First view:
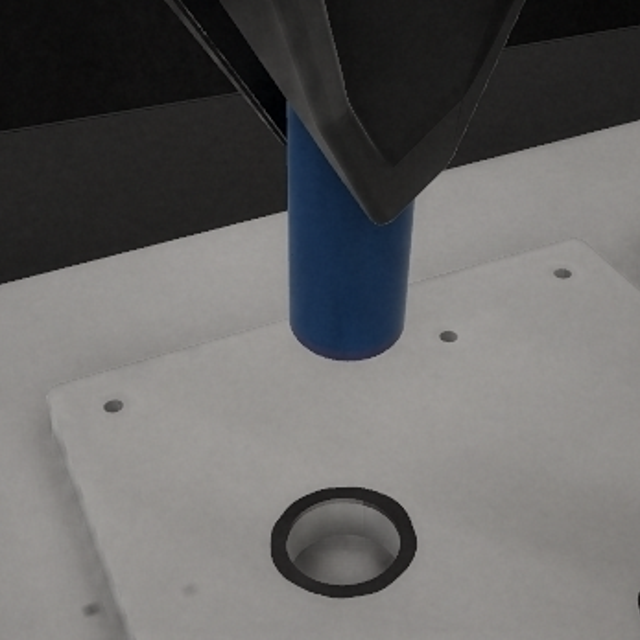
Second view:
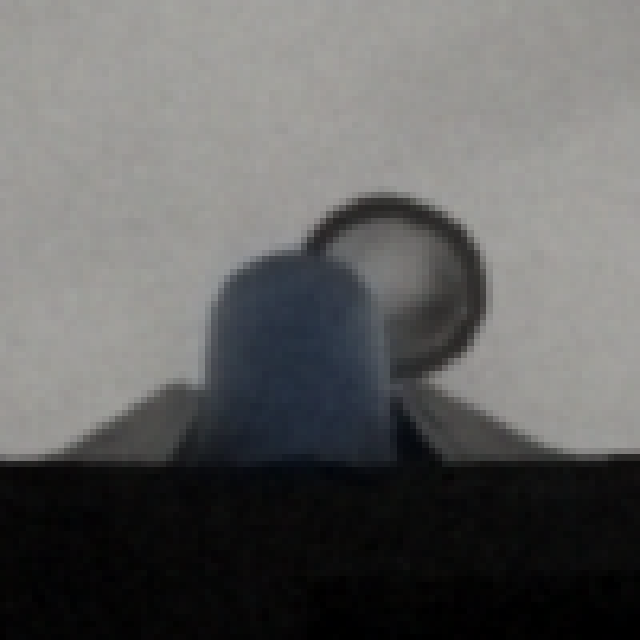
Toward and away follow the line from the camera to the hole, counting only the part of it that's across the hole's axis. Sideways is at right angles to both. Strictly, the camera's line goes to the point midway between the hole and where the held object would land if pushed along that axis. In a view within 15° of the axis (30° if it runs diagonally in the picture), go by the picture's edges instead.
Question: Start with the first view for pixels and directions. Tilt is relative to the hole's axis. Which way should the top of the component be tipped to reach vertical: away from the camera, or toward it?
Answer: away
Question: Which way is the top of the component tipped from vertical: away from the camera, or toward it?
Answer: toward
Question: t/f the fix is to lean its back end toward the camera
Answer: false
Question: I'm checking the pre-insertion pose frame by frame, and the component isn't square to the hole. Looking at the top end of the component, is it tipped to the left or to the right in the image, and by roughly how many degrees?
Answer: To the right, about 2.7°
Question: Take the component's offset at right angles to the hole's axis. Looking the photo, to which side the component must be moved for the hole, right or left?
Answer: Left
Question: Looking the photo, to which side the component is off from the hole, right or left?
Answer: Right
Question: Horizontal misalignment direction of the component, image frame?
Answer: right
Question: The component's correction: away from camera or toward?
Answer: Toward the camera.
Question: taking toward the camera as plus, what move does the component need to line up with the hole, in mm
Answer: +7.1 mm
